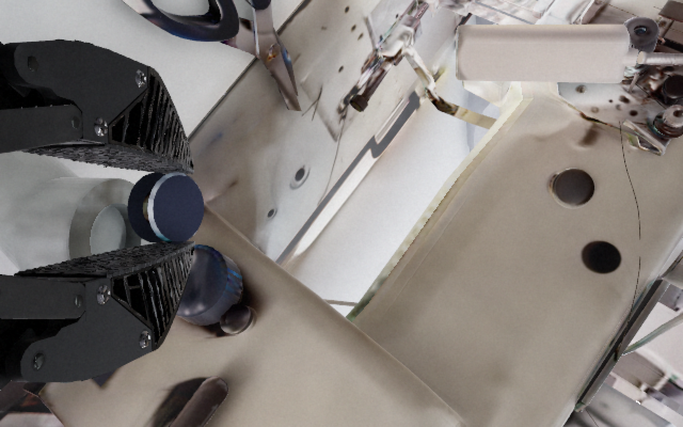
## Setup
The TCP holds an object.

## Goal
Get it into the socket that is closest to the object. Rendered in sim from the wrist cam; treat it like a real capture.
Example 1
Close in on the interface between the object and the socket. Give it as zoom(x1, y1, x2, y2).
zoom(40, 80, 280, 320)
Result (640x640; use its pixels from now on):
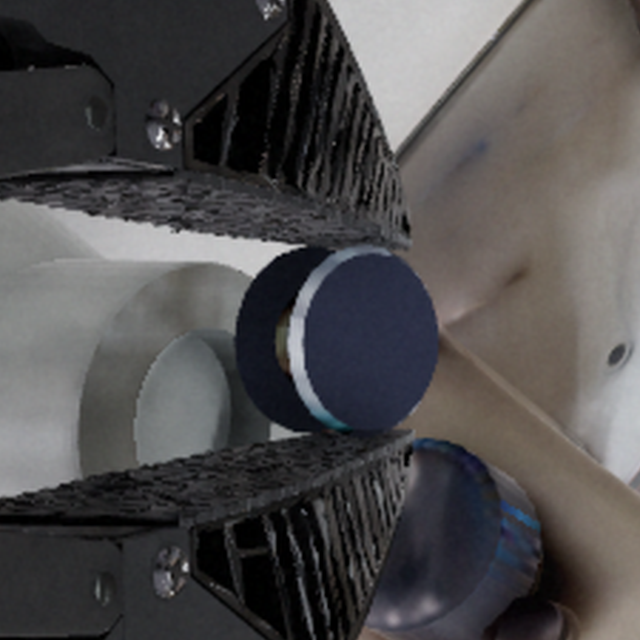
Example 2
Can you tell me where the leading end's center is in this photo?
(307, 339)
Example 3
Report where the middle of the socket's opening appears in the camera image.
(207, 421)
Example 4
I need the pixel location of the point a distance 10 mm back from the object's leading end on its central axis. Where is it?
(357, 341)
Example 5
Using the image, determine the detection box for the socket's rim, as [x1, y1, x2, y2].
[133, 326, 272, 515]
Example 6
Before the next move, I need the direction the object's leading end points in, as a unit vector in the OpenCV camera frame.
[-0.85, -0.03, 0.52]
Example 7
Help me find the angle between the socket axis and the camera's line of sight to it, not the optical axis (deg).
47°
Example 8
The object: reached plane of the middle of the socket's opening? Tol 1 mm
No
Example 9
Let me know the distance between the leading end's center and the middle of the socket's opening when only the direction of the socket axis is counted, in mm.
18.8 mm
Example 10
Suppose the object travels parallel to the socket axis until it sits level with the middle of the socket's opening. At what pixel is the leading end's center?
(199, 335)
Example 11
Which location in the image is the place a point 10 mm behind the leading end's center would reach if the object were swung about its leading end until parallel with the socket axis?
(368, 341)
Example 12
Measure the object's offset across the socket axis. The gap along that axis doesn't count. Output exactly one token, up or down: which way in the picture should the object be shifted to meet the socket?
down
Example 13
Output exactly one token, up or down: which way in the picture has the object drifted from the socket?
up
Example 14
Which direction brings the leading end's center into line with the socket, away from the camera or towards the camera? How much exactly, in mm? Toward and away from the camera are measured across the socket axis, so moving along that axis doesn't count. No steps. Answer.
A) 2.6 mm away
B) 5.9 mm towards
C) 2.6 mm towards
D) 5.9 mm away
A
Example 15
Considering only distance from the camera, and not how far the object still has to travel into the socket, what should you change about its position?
Move it farther from the camera
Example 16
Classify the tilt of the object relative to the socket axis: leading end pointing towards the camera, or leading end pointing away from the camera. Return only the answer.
Away
